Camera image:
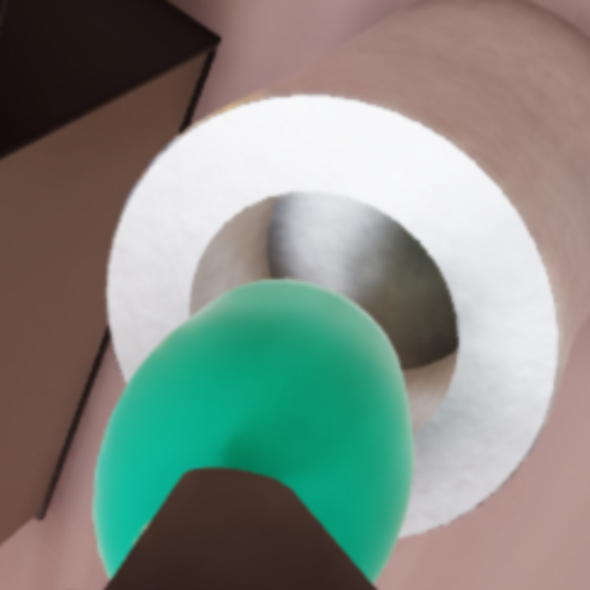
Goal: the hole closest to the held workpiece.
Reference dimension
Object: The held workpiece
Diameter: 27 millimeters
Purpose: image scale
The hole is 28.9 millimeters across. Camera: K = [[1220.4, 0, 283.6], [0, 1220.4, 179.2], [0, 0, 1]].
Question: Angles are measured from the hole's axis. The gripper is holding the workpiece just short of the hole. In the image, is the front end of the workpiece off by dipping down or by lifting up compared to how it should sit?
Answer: up
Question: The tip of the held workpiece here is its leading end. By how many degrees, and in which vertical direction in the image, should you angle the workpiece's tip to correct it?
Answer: 3° down
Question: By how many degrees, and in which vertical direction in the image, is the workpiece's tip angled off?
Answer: 3° up
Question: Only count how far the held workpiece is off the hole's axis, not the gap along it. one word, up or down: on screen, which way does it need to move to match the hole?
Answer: up
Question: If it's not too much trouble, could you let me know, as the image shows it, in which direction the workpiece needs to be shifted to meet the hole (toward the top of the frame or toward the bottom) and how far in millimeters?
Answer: Toward the top of the frame, 4 mm
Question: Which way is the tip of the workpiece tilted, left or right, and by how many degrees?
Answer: Left, 9 degrees
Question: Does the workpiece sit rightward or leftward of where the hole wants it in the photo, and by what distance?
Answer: Leftward, 2 mm
